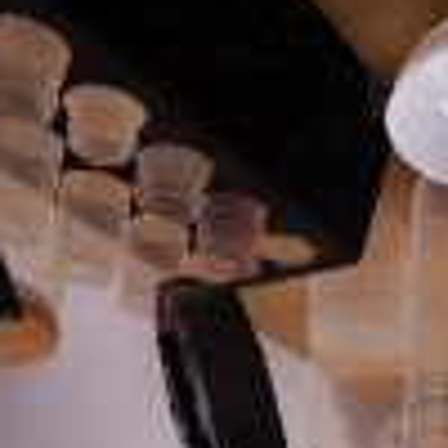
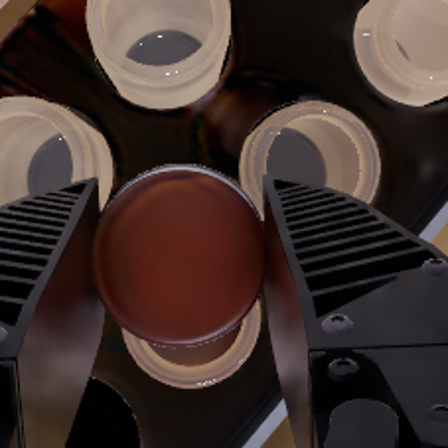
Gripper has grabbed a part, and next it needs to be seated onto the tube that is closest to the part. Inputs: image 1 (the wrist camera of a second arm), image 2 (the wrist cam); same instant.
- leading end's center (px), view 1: [190, 291]
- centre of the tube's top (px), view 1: [226, 267]
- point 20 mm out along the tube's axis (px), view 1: [222, 310]
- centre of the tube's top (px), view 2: [191, 319]
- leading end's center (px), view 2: [181, 249]
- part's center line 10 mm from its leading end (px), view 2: [180, 255]
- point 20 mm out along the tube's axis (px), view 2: [192, 333]
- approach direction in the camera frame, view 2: [-0.08, 0.12, 0.99]
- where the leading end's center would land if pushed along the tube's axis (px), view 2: [181, 245]
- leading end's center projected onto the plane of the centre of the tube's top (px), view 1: [193, 263]

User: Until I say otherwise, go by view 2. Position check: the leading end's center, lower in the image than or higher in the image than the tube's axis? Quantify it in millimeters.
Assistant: higher, 14 mm

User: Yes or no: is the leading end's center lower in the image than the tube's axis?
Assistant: no

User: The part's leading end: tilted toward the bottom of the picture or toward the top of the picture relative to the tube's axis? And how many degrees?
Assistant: up, 3 degrees

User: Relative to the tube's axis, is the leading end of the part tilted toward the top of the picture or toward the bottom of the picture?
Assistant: up

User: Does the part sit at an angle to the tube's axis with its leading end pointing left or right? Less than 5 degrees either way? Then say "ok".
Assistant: ok
